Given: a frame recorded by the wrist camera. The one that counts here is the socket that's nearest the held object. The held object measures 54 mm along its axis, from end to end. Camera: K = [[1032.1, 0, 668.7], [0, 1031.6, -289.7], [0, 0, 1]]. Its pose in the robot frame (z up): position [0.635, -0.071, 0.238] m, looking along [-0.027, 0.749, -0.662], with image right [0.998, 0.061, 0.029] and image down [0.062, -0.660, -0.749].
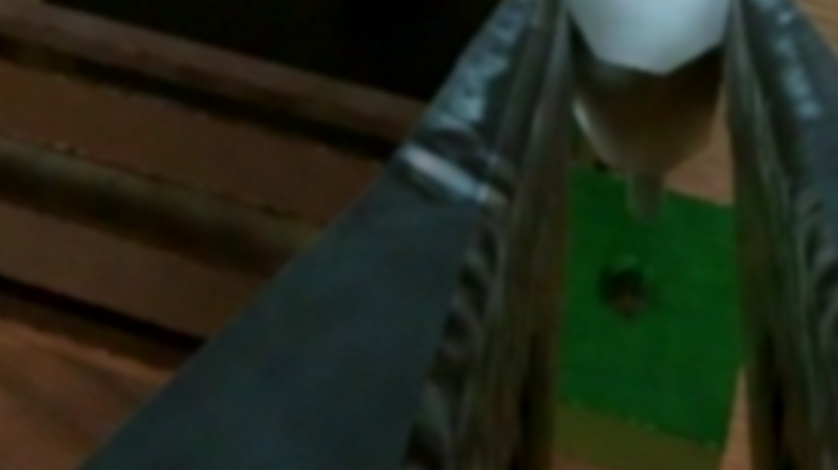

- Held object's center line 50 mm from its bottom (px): (650, 16)
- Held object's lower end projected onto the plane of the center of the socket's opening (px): (644, 258)
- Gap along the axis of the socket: 13.2 mm
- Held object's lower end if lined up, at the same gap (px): (628, 248)

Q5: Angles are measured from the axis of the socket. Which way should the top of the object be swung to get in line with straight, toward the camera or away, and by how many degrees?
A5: Away from the camera, 3°

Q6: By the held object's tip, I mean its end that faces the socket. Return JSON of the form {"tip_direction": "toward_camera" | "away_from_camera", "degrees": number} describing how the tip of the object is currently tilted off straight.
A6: {"tip_direction": "away_from_camera", "degrees": 3}
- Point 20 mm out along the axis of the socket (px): (628, 225)

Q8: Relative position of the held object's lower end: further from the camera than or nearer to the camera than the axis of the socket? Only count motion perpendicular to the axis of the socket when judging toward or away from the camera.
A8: Further

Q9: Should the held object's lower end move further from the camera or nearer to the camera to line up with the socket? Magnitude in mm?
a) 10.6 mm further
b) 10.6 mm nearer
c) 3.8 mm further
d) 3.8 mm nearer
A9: d

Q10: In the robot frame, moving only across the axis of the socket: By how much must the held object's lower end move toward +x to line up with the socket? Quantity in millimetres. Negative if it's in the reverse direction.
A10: -1.9
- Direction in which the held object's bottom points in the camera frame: [-0.02, 0.71, 0.70]

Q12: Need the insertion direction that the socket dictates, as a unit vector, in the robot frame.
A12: [0.00, 0.00, -1.00]

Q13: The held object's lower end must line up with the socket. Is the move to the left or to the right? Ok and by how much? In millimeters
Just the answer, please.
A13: Left, 2.1 mm
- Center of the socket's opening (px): (627, 289)
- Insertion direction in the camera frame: [-0.03, 0.75, 0.66]

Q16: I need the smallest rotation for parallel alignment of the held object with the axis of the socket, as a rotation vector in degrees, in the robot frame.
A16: [-3, 0, 0]
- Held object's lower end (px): (646, 216)

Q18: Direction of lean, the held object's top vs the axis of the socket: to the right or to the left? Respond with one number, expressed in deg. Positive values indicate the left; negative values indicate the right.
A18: 0

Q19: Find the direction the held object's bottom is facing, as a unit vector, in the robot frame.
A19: [0.00, 0.06, -1.00]
